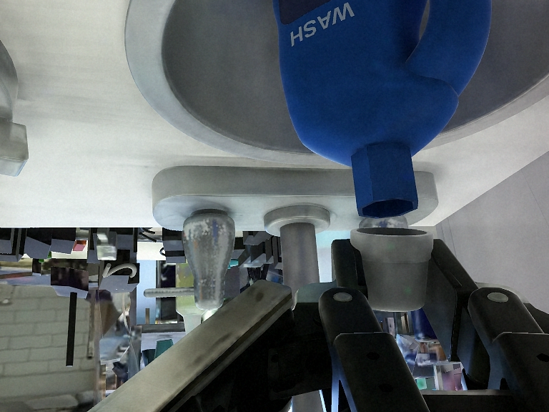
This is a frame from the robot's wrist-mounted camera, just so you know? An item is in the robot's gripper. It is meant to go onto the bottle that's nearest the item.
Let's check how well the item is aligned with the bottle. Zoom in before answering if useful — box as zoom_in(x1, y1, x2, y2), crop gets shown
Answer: zoom_in(320, 170, 480, 330)
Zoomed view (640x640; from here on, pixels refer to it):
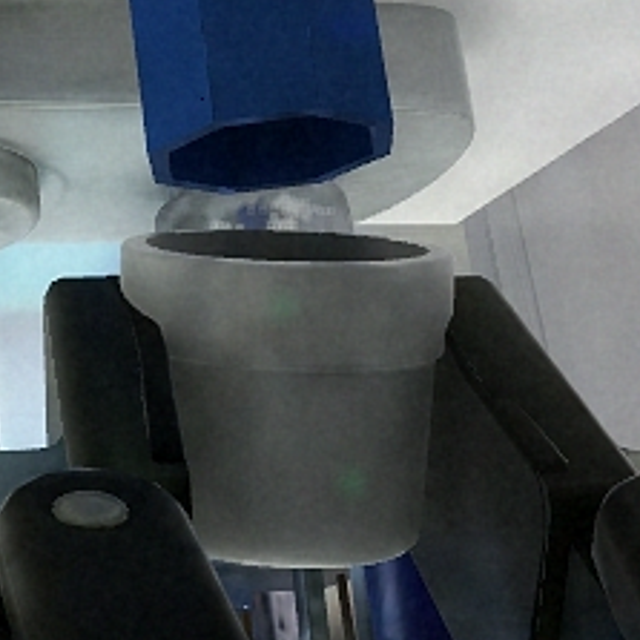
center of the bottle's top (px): (271, 155)
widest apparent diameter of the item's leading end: 335 px
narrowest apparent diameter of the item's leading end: 36 px
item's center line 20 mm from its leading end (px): (278, 498)
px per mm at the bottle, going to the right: 12.9
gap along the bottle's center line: 7.5 mm
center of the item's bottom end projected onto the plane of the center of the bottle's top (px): (271, 154)
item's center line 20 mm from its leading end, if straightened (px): (322, 501)

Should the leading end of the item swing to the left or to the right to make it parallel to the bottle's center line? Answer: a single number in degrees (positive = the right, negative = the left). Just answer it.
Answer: -10

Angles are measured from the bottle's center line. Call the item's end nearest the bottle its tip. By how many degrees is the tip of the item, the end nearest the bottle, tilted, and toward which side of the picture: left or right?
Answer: 10° to the right

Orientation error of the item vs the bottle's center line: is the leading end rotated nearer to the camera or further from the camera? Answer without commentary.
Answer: nearer

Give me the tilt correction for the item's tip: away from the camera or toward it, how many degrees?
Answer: Away from the camera, 22°
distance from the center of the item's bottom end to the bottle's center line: 0.1 mm
